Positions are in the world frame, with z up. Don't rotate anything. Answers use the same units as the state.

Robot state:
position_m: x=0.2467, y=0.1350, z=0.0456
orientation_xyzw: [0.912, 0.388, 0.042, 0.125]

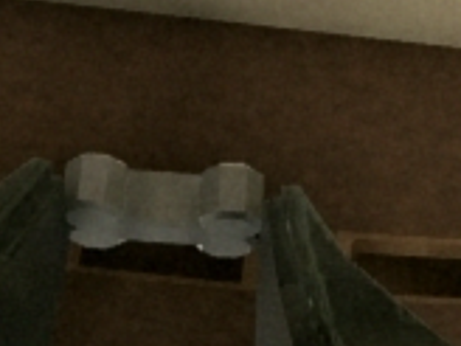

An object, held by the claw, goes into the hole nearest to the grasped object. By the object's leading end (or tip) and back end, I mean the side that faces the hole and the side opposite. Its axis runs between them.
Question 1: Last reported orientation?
[0.912, 0.388, 0.042, 0.125]

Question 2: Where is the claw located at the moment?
x=0.2467, y=0.1350, z=0.0456

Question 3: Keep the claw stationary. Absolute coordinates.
x=0.2467, y=0.1350, z=0.0456
